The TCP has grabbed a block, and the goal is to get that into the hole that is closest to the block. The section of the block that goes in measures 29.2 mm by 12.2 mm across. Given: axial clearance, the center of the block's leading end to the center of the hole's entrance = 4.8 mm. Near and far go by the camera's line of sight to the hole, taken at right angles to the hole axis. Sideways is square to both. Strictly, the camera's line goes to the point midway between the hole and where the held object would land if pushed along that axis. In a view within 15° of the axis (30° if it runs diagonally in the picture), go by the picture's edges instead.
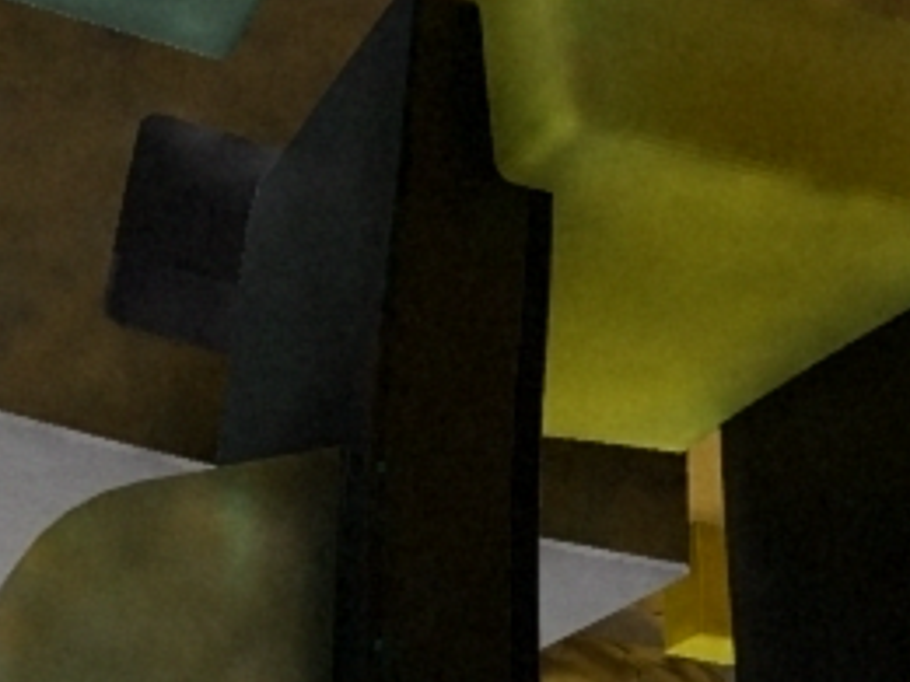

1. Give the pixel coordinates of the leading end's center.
(479,345)

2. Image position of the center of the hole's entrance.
(366,277)

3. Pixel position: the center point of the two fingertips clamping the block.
(629,193)

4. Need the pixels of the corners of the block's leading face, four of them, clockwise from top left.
(264,214), (659,294), (679,459), (261,402)

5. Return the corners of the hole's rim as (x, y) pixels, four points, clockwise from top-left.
(143,102), (592,238), (589,443), (98,319)

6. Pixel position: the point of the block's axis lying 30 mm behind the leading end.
(782,106)

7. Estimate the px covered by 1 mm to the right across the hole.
15.6

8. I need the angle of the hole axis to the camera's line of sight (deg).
34 degrees

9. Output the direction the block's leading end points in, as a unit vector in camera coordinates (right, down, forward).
[-0.54, 0.50, 0.67]

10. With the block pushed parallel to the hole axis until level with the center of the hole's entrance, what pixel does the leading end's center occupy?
(447,374)

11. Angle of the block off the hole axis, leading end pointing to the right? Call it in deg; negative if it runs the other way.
-3

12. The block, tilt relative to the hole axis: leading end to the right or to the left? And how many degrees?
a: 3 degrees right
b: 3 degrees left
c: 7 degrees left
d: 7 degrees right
b

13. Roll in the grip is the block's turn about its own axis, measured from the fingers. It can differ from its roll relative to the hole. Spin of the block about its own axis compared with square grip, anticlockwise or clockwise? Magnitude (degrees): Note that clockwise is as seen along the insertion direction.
Anticlockwise, 7 degrees

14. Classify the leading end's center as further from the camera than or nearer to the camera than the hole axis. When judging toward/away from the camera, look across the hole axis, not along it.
Nearer

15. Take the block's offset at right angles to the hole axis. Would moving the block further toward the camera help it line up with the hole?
No

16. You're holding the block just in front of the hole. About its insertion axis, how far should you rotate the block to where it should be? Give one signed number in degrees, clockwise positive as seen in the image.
+7°

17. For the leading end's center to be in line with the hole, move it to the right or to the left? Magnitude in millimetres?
Left, 8.1 mm

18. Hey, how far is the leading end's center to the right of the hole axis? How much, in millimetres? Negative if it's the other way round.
8.1
